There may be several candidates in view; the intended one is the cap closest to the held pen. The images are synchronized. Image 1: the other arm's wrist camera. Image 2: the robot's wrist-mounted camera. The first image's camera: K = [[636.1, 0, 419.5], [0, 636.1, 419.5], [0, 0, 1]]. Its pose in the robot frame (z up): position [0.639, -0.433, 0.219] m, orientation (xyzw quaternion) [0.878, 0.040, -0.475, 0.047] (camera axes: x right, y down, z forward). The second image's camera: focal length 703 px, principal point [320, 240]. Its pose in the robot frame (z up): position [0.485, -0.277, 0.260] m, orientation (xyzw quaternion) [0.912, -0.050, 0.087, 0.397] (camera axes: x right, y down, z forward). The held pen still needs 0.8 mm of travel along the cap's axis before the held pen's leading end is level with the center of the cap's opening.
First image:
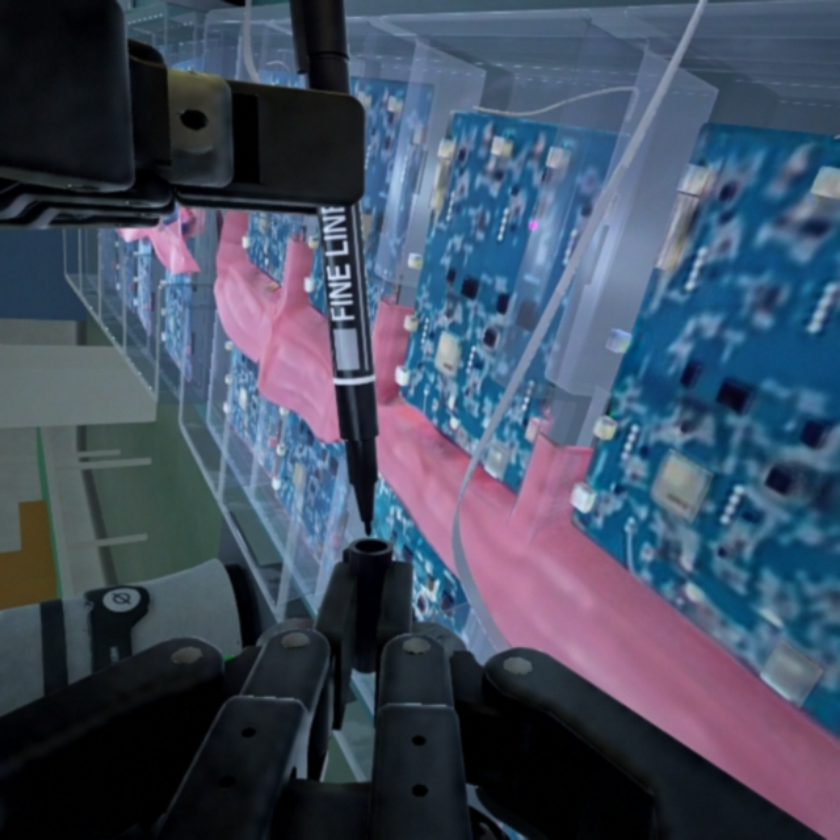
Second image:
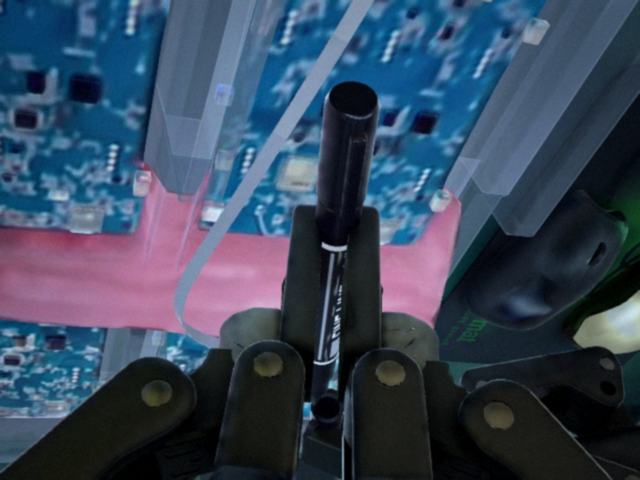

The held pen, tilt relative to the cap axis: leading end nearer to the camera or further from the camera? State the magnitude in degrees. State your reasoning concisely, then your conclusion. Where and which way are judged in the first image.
If it were straight, the held pen would be seen about 67° from end-on
It's seen about 66° from end-on
Its rear end leans 67 - 66 = 1° nearer to the camera, so its leading end points further from the camera
=> 1° further
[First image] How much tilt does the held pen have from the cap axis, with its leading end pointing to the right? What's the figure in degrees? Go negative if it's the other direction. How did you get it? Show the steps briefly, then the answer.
Leading end at [368, 536]
50 mm back along its center line: [351, 338]
If it were straight, that would be at [374, 337]
The difference has a component of 23.0 px to the left
At about 4.27 px/mm, that's 23.0 / 4.27 = 5.4 mm
Its rear end leans asin(5.4 / 50) = 6° that way, so its leading end points to the right
=> 6
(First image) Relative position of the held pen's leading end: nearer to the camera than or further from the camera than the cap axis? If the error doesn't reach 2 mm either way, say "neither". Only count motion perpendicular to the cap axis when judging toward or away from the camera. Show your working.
The first image: leading end at [368, 536], cap at [371, 546]
The second image: leading end at [314, 404], cap at [327, 407]
Let g be the gap along the axis, d the offset away from the first image's camera, and s the offset to the right in the first image
s ≈ -0.8 mm
In the first image it looks 2.5 mm out along the axis: 0.92 g + 0.4 d = 2.5
In the second image it looks -4.5 mm across the axis (right is positive): -0.99 d + 0.16 s = -4.5
Solving: g = 0.8 mm, d = 4.4 mm
=> further
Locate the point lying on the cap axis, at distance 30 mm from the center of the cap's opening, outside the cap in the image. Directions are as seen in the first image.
[374, 427]
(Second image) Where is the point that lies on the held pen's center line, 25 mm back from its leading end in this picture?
[318, 371]
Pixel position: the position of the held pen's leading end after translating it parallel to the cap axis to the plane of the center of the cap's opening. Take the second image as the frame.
[313, 405]
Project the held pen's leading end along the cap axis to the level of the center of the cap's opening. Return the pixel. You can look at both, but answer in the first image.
[368, 539]
